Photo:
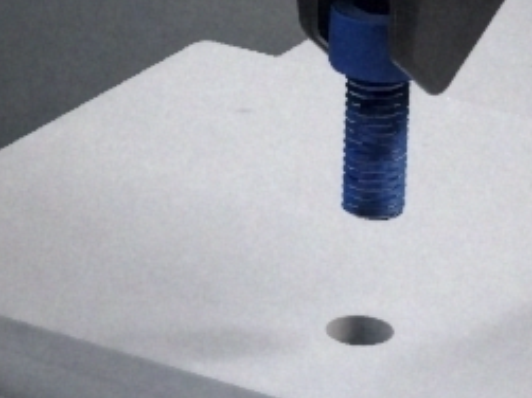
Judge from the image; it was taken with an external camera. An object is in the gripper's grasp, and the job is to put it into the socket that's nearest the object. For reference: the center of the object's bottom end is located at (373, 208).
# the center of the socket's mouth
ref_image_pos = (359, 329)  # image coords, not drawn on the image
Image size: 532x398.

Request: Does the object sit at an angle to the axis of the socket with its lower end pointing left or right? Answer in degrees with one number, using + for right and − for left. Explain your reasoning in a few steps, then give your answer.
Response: Lower end at (373, 208)
20 mm back along its center line: (380, 65)
If it were straight, that would be at (381, 64)
The difference has a component of 0.5 px left
At about 7.91 px/mm, that's 0.5 / 7.91 = 0.1 mm
Its rear end leans asin(0.1 / 20) = 0° that way
Answer: 0

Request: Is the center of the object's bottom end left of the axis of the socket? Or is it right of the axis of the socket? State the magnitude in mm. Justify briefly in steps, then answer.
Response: Lower end at (373, 208), socket at (359, 329)
Gap along the axis ≈ 19.3 mm
Pushed straight in, it lands at (365, 341)
Its miss has a component of 6.6 px right
Scale that way ≈ 7.53 px/mm
Offset = 6.6 / 7.53 = 0.9 mm
Answer: Right, 0.9 mm

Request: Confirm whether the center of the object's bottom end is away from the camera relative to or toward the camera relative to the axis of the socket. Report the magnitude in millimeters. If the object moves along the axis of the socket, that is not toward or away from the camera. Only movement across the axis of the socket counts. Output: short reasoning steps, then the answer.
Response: Lower end at (373, 208), socket at (359, 329)
Gap along the axis ≈ 19.3 mm
Pushed straight in, it lands at (365, 341)
Its miss has a component of 11.5 px toward the camera
Scale that way ≈ 3.33 px/mm
Offset = 11.5 / 3.33 = 3.5 mm
Answer: Toward, 3.5 mm

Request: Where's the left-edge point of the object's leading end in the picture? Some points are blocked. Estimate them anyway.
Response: (340, 206)

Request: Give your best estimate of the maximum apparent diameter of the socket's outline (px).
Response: 68 px

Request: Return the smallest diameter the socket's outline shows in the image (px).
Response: 30 px

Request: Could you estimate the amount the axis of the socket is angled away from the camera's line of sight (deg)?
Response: 64°

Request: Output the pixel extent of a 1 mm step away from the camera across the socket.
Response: 3.3

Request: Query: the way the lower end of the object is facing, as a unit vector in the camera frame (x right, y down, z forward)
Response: [-0.04, 0.90, 0.44]

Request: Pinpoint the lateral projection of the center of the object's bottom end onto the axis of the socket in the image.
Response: (366, 197)
